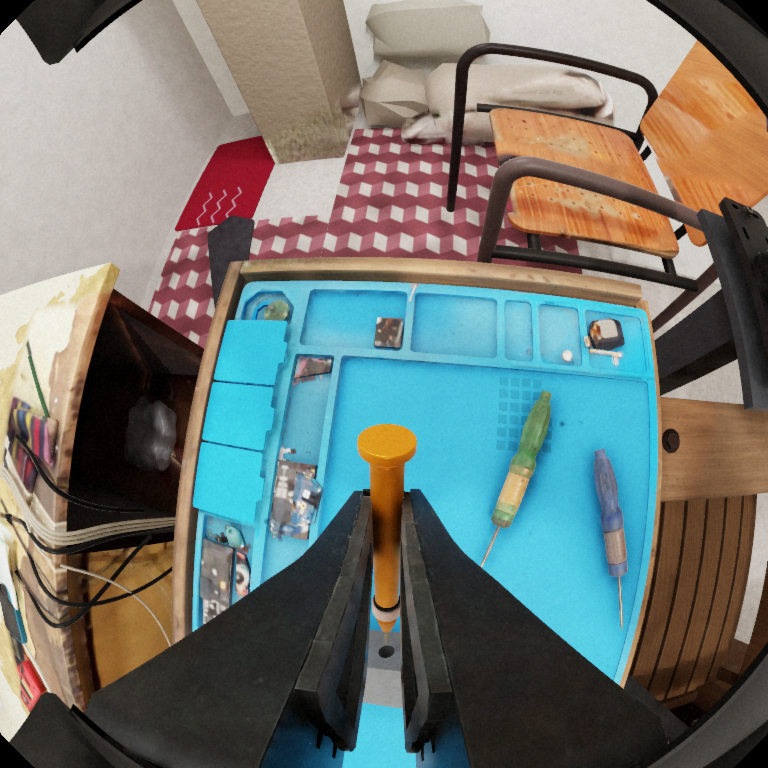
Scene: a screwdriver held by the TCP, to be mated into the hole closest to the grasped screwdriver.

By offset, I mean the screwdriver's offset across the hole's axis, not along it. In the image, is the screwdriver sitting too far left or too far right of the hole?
Right

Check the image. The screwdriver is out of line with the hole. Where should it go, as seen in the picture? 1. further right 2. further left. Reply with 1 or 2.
2

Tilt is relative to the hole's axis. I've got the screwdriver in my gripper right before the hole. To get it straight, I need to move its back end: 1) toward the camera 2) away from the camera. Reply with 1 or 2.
2

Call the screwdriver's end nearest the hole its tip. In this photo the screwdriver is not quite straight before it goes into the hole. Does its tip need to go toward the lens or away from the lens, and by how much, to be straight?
Toward the lens, 17°

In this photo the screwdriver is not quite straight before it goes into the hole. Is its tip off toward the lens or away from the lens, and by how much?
Away from the lens, 17°

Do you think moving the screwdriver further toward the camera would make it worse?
Yes

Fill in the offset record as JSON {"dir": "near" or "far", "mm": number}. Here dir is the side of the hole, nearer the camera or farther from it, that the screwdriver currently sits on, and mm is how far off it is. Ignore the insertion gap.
{"dir": "near", "mm": 1.1}

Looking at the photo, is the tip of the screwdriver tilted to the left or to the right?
To the left.
